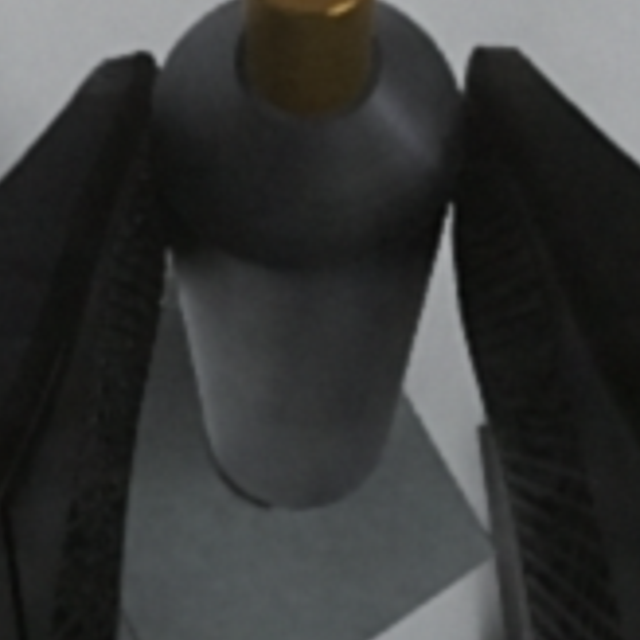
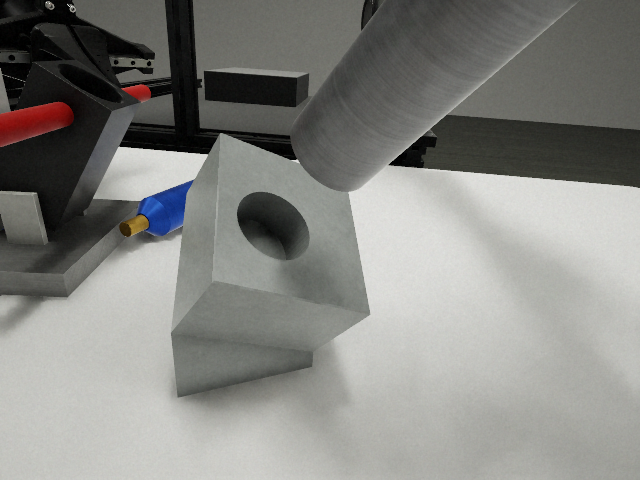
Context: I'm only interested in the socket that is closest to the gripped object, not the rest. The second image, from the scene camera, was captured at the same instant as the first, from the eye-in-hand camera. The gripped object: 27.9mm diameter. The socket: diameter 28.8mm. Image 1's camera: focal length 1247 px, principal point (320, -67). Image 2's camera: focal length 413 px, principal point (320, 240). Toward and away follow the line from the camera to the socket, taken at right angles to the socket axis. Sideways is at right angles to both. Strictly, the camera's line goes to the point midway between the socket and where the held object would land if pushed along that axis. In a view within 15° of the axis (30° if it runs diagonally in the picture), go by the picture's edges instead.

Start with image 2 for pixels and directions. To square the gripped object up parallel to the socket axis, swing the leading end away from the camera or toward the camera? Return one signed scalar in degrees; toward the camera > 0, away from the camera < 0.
+8.6

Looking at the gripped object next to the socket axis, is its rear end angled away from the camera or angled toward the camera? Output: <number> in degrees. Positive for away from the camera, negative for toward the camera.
-8.6

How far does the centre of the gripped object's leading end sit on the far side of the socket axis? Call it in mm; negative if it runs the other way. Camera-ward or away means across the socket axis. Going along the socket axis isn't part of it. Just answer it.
+2.0

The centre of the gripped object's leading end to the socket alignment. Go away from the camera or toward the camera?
toward
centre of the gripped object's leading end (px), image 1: (299, 412)
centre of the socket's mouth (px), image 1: (282, 420)
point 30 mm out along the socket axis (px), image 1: (288, 401)
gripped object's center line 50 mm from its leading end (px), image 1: (301, 302)
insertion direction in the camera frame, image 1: [-0.06, 0.45, 0.89]
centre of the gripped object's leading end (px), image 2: (329, 153)
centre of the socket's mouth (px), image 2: (275, 224)
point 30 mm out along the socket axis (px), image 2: (321, 171)
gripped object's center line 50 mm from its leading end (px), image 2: (455, 19)
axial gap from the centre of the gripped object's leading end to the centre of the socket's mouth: 35.3 mm
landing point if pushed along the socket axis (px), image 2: (274, 218)
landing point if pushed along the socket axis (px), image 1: (290, 432)
